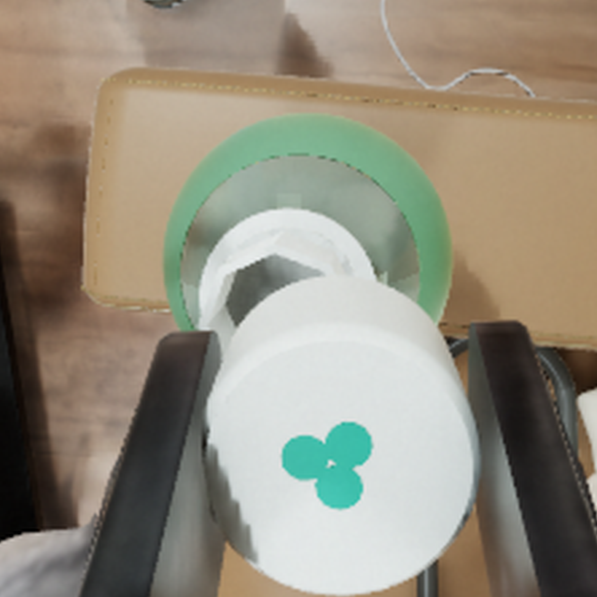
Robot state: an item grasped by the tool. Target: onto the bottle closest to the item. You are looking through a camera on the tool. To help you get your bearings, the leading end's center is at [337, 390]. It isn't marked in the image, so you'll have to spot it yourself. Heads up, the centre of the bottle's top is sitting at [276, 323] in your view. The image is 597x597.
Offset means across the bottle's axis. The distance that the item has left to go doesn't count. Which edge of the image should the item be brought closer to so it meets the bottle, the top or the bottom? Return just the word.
top
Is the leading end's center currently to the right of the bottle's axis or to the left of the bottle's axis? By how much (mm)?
Right, 10.0 mm
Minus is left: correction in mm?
-10.0 mm
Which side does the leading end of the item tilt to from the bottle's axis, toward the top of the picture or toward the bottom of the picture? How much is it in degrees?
Up, 6°
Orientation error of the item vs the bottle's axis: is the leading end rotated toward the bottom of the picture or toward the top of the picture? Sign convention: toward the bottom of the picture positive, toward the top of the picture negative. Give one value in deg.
-6
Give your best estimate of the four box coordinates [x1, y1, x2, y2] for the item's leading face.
[220, 275, 456, 501]
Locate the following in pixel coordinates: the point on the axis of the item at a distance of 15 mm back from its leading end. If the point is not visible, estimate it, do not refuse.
[338, 449]
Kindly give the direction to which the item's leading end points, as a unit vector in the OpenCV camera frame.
[0.03, -0.12, 0.99]
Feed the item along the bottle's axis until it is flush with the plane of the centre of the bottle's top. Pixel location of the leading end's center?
[340, 345]
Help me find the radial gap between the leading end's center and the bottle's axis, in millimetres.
10.5 mm
